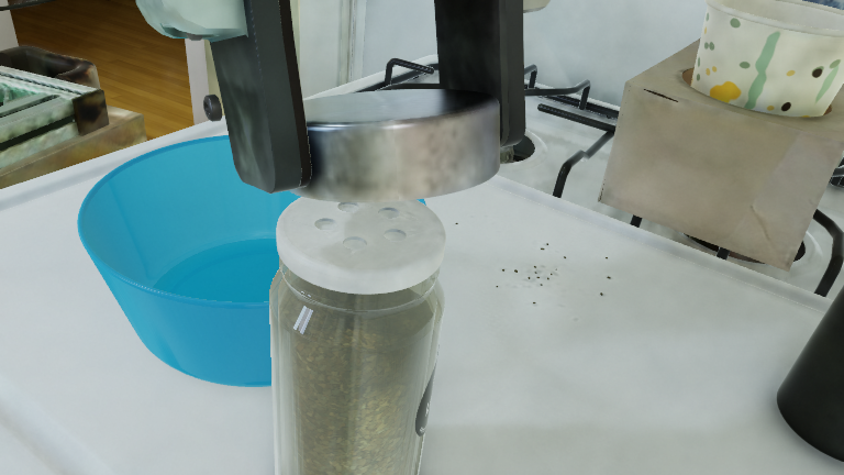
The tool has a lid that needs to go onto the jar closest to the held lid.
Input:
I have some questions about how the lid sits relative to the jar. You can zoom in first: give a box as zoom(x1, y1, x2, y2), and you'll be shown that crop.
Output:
zoom(160, 0, 590, 430)
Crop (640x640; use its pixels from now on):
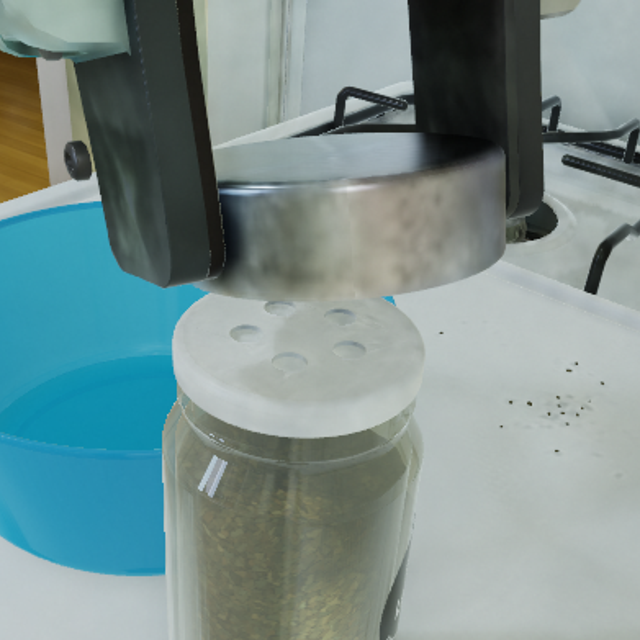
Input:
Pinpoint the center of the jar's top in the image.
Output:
(301, 333)
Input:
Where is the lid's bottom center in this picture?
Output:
(342, 256)
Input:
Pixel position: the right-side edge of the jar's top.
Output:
(426, 342)
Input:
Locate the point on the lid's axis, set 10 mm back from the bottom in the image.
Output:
(337, 183)
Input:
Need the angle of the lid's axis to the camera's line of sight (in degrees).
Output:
76 deg
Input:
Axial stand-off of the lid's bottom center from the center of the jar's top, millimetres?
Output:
17 mm
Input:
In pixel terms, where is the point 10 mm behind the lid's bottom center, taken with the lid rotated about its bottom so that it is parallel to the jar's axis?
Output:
(348, 188)
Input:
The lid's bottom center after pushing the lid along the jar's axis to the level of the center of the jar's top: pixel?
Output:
(333, 360)
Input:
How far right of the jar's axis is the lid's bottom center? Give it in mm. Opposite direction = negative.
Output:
5
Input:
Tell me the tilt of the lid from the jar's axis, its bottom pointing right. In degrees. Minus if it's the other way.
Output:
9
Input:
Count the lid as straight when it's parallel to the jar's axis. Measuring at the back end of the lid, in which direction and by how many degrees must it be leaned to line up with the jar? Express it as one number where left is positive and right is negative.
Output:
-9°
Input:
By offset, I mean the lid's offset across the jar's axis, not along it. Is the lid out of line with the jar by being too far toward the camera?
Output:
Yes
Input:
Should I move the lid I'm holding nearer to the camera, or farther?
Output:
I should move it farther.
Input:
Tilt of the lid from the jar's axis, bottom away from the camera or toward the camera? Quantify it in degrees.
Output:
Toward, 13 deg
